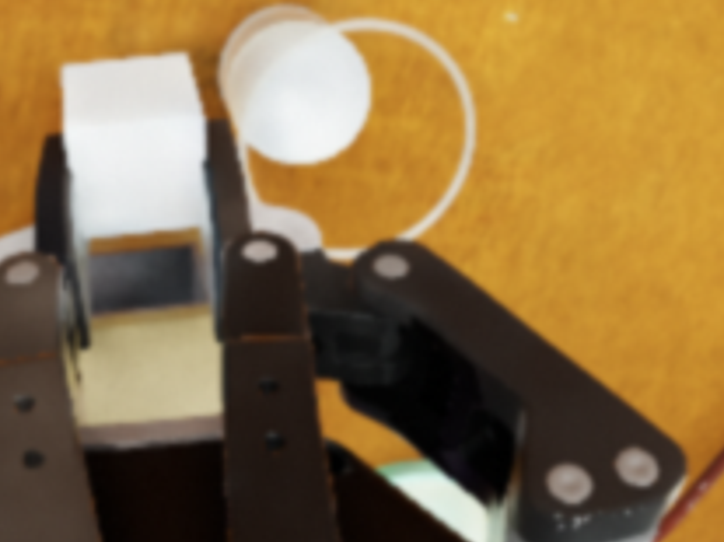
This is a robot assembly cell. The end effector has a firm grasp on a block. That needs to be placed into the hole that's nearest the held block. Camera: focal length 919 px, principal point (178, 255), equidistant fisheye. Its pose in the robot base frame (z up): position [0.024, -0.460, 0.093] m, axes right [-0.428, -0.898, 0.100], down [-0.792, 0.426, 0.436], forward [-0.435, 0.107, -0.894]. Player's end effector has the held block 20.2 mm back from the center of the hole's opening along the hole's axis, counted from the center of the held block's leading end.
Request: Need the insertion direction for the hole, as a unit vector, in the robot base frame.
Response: [-0.93, 0.37, 0.00]
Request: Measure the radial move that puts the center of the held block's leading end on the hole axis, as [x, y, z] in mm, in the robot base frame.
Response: [0.6, 1.4, -3.7]
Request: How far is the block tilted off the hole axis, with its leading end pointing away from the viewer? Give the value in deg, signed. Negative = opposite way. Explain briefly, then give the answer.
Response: If it were straight, the block would be seen about 68° from end-on
It's seen about 54° from end-on
Its rear end leans 68 - 54 = 14° toward the viewer, so its leading end points away from the viewer
Final answer: 14
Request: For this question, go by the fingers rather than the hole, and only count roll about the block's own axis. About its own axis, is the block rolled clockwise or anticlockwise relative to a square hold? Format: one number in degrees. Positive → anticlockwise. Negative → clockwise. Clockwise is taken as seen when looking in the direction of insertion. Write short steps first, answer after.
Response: Across its leading end, its midline runs from (76, 202) to (199, 189)
Square in the fingers, that would run from (76, 200) to (199, 190)
So it's rolled about 2° anticlockwise
Final answer: 2
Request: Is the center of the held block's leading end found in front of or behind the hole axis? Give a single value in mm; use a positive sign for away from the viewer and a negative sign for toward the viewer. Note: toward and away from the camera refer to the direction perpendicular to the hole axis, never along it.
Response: -3.7
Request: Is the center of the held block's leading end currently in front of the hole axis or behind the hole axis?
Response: In front
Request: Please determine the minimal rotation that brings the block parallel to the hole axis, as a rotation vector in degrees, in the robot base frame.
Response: [5, 13, 0]
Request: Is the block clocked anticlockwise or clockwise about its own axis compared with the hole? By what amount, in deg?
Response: Clockwise, 1 degree
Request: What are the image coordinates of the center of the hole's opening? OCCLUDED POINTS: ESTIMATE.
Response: (137, 278)
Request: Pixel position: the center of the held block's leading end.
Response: (138, 195)
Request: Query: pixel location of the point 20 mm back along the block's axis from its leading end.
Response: (130, 108)
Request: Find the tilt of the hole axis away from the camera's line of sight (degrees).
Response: 62 degrees
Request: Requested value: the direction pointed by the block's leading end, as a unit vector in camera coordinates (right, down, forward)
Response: [0.04, 0.77, 0.64]
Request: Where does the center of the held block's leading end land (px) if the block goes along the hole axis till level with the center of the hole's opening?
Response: (146, 285)
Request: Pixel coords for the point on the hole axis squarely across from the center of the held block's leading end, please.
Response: (129, 189)
